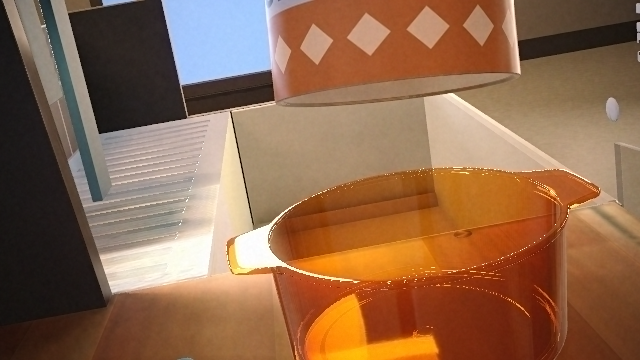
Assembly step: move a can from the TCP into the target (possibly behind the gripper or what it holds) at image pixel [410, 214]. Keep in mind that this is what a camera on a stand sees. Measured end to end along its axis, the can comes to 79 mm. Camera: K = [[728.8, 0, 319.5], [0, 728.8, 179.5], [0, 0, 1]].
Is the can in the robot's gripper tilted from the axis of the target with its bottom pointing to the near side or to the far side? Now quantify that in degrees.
Near side, 16 degrees

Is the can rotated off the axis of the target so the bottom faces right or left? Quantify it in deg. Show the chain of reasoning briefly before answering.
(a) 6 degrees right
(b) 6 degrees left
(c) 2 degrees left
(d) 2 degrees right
Bottom at (395,92)
20 mm back along its center line: (388,17)
If it were straight, that would be at (386,17)
The difference has a component of 2.2 px right
At about 3.82 px/mm, that's 2.2 / 3.82 = 0.6 mm
Its top leans asin(0.6 / 20) = 2° that way, so its bottom points left
Final answer: c

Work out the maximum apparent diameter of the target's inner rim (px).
293 px

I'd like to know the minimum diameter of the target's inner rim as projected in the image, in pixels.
104 px

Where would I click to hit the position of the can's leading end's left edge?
(277,106)

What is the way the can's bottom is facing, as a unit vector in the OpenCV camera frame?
[0.11, 0.99, 0.03]

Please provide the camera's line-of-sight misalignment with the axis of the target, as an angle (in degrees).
69 degrees

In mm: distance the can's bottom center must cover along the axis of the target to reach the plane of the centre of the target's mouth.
34.9 mm

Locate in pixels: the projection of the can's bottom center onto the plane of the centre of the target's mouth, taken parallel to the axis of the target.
(411,213)
